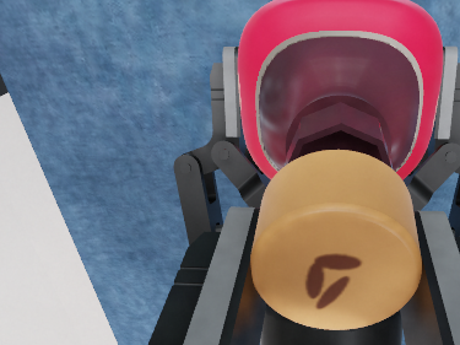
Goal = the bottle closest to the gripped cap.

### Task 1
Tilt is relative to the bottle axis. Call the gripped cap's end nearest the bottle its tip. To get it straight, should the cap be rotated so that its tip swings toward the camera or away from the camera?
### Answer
Away from the camera

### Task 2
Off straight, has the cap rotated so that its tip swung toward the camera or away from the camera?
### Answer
Toward the camera

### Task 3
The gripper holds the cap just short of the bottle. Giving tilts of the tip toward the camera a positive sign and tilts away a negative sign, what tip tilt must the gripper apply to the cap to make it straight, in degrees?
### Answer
-5.7°

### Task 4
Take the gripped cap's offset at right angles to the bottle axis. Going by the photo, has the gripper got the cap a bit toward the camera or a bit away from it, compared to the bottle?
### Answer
A bit away from the camera, 2.1 mm.

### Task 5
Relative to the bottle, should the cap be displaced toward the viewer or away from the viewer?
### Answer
Toward the viewer

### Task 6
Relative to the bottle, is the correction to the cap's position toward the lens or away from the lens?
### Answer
Toward the lens

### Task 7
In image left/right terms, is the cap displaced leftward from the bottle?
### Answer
Yes

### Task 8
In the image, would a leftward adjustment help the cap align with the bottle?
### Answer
No
